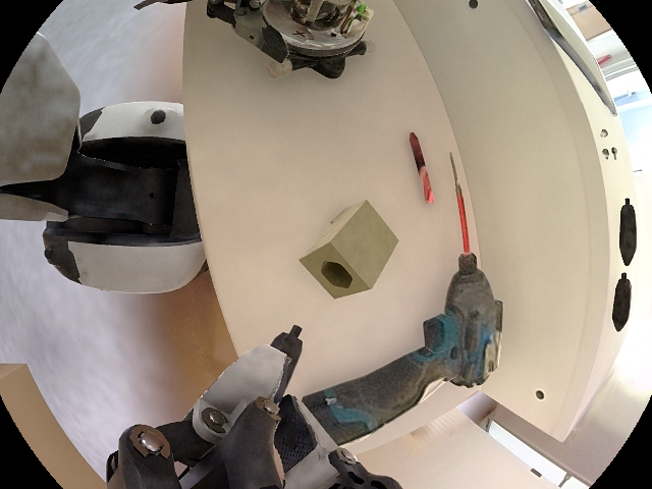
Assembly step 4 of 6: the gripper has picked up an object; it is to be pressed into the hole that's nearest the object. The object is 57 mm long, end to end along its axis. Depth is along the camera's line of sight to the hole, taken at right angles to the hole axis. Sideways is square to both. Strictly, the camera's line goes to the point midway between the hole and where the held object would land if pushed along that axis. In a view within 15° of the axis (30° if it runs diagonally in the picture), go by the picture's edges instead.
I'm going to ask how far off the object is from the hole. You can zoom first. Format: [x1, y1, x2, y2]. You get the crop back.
[240, 230, 390, 380]
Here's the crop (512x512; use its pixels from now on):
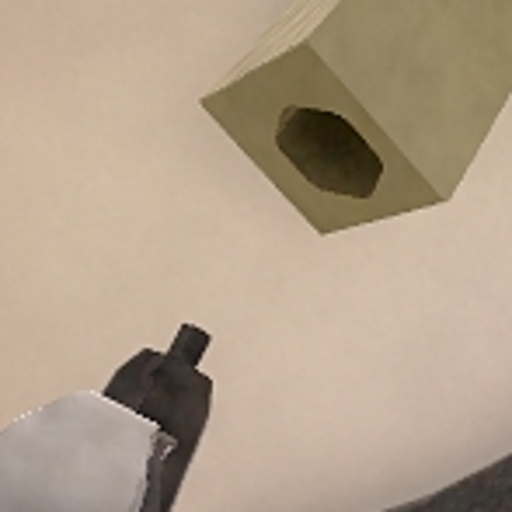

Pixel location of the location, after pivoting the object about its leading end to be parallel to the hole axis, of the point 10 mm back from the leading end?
(159, 380)

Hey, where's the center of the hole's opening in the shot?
(327, 153)

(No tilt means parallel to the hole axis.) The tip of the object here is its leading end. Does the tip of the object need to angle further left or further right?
Further right

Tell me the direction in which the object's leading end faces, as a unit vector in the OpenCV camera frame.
[0.38, -0.68, 0.62]

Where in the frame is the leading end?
(196, 332)

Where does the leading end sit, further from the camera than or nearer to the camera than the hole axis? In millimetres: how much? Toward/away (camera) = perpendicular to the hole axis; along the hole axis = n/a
further, 11 mm

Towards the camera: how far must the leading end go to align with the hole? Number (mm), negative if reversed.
11

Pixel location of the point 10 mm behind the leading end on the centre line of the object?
(168, 386)

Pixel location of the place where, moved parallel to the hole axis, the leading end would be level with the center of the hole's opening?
(311, 183)

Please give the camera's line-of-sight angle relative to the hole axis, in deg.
55°

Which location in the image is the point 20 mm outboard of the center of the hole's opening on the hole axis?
(262, 238)

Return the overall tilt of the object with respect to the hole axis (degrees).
10°
